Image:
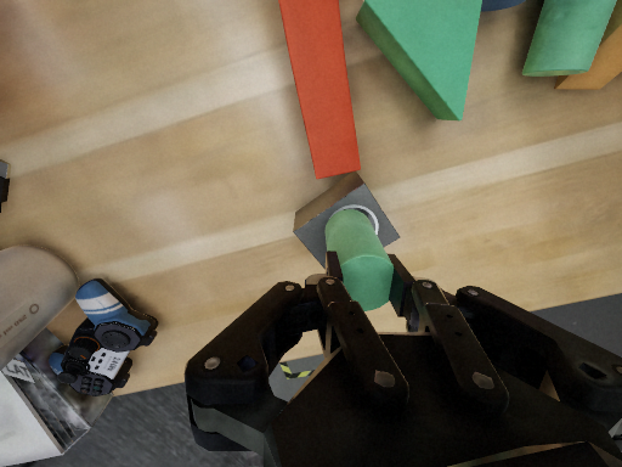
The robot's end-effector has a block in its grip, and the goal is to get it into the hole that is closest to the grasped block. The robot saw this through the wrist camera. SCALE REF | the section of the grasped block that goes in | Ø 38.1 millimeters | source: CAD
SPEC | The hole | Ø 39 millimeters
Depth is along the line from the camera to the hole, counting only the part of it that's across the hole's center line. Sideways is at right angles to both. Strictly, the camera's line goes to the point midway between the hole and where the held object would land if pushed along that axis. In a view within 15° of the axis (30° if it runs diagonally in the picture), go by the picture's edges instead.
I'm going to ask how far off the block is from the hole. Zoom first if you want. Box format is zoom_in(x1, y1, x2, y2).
zoom_in(290, 160, 420, 290)
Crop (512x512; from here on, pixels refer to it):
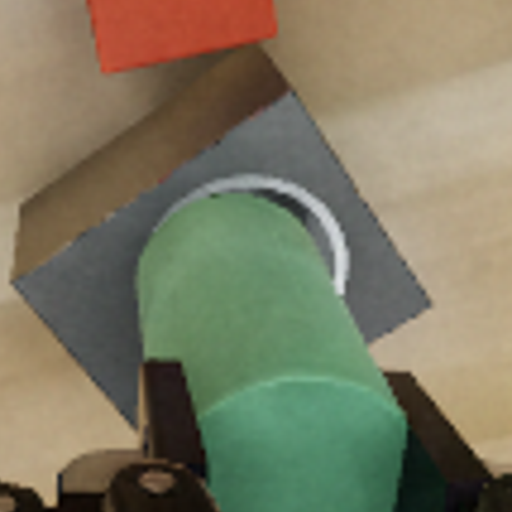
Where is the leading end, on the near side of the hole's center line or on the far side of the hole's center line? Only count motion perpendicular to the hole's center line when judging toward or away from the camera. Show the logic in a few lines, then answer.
Leading end at [227, 278], hole at [243, 274]
Gap along the axis ≈ 3.5 mm
Pushed straight in, it lands at [225, 271]
Its miss has a component of 8.4 px to the near side
Scale that way ≈ 4.28 px/mm
Offset = 8.4 / 4.28 = 2.0 mm
Answer: Near side
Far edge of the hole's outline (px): [268, 350]
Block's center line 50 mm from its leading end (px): [265, 405]
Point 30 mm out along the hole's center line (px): [267, 342]
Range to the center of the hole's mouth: 22.4 cm
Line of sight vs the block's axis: 26 deg
